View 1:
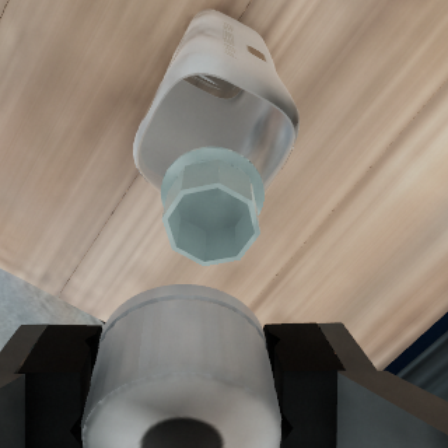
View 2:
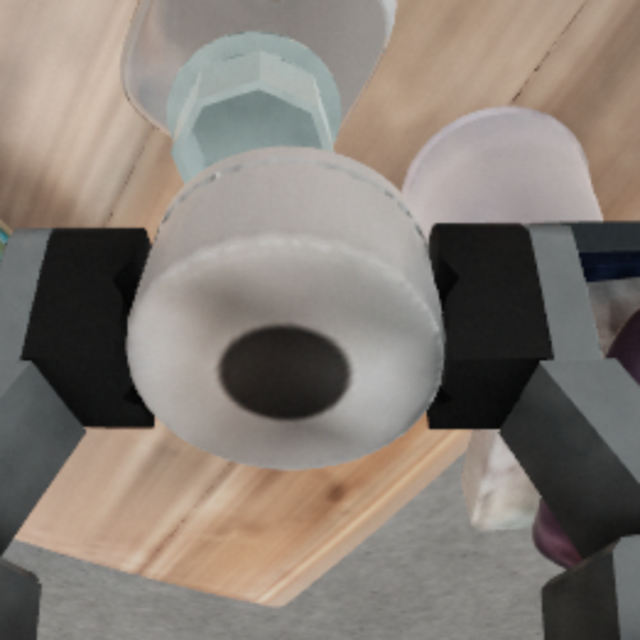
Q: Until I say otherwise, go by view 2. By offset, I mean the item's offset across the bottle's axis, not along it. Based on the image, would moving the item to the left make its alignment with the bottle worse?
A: No
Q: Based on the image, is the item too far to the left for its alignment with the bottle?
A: No
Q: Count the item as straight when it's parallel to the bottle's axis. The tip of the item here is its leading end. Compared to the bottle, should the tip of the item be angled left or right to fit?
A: Left.
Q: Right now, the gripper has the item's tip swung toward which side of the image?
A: Right
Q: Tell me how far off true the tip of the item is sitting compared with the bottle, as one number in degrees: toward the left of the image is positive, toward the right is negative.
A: -4.3°
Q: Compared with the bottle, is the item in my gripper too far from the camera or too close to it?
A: It's too close to the camera.
